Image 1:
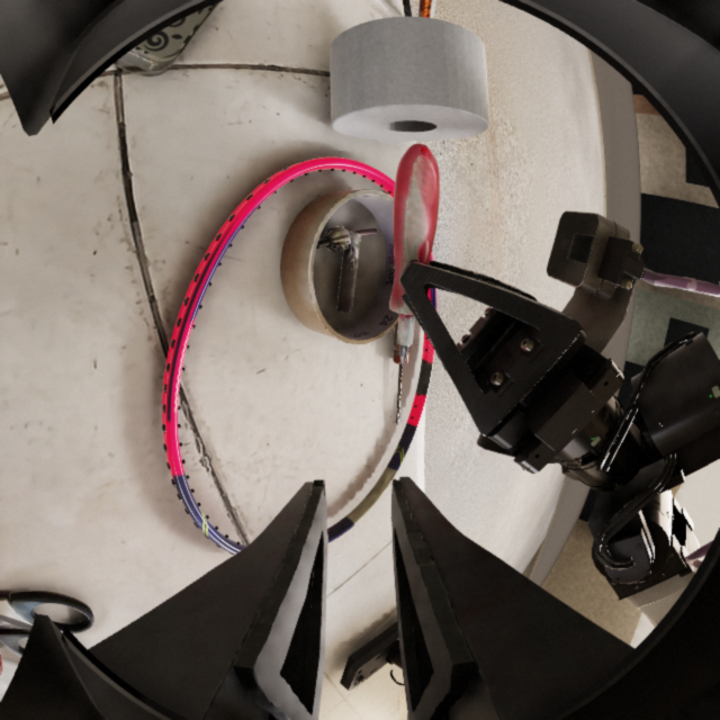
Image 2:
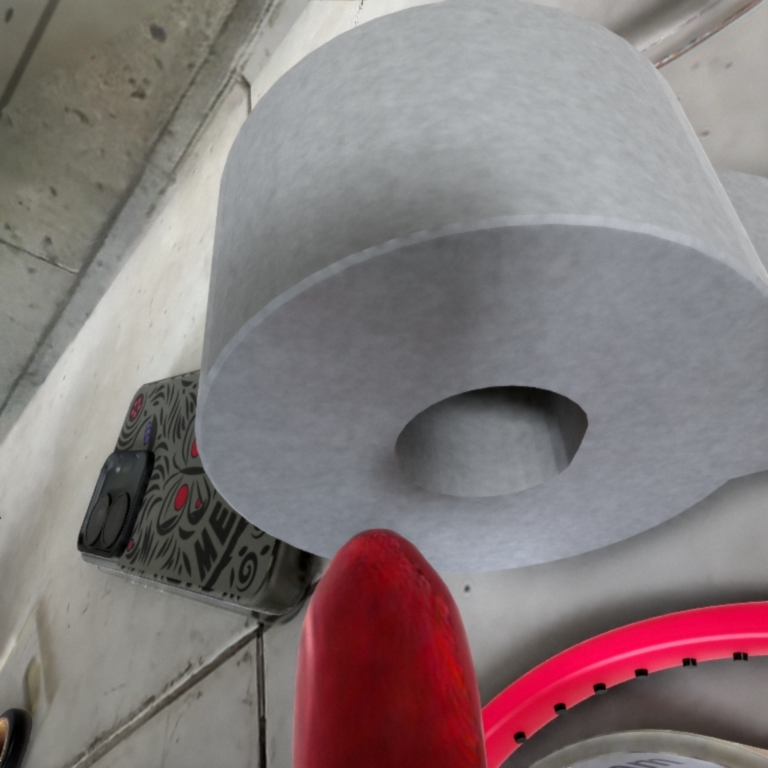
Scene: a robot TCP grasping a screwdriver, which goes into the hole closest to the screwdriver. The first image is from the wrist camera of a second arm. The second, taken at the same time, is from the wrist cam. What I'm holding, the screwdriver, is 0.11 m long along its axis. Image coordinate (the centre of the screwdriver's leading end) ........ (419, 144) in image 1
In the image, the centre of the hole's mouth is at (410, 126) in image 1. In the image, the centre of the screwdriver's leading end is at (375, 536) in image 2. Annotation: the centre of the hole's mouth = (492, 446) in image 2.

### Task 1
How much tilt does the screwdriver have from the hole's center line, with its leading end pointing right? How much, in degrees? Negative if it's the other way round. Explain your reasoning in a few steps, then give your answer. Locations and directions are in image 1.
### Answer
Leading end at (419, 144)
50 mm back along its center line: (412, 250)
If it were straight, that would be at (420, 250)
The difference has a component of 7.7 px left
At about 2.16 px/mm, that's 7.7 / 2.16 = 3.6 mm
Its back end leans asin(3.6 / 50) = 4° that way, so its leading end points right
=> 4

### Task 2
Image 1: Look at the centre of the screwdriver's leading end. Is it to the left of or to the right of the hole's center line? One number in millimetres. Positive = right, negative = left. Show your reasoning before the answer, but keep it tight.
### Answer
Leading end at (419, 144), hole at (410, 126)
Gap along the axis ≈ 12.3 mm
Pushed straight in, it lands at (418, 119)
Its miss has a component of 8.5 px right
Scale that way ≈ 2.13 px/mm
Offset = 8.5 / 2.13 = 4.0 mm
=> 4.0

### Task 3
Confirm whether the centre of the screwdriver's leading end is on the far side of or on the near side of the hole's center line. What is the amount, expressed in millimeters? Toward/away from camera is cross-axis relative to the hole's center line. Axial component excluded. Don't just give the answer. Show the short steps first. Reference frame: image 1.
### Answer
Image 1: leading end at (419, 144), hole at (410, 126)
Image 2: leading end at (375, 536), hole at (492, 446)
Let g be the gap along the axis, d the offset away from image 1's camera, and s the offset to the right in image 1
s ≈ 4.0 mm
In image 1 it looks 8.3 mm out along the axis: 0.97 g + 0.23 d = 8.3
In image 2 it looks -15.8 mm across the axis (right is positive): 1.0 d - 0.05 s = -15.8
Solving: g = 12.3 mm, d = -15.6 mm
=> Near side, 15.6 mm
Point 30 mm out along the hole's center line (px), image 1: (411, 184)
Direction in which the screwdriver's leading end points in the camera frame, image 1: [0.05, -0.92, -0.39]
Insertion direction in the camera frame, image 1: [-0.03, -0.92, -0.39]
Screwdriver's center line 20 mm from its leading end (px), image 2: (387, 708)
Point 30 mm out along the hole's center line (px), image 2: (532, 673)
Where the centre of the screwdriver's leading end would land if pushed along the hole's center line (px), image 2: (370, 452)

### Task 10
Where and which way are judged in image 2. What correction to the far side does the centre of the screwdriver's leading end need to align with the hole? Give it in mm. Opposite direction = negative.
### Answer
1.8

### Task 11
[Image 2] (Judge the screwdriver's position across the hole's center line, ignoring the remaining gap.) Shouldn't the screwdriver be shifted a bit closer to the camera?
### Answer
No
